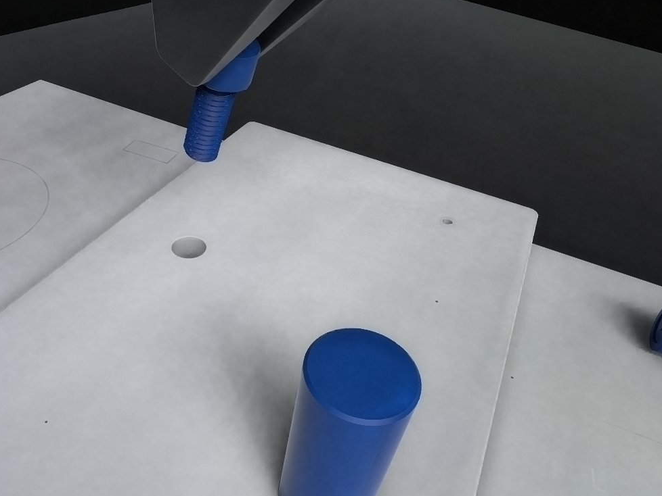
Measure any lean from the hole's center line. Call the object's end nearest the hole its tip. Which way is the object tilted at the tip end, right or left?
Left

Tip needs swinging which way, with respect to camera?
Toward the camera.

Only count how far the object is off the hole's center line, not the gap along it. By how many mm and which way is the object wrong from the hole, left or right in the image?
3.2 mm right

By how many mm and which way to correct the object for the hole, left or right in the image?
3.2 mm left

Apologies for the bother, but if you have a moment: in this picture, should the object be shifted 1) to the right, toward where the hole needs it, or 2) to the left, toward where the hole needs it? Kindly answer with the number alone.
2
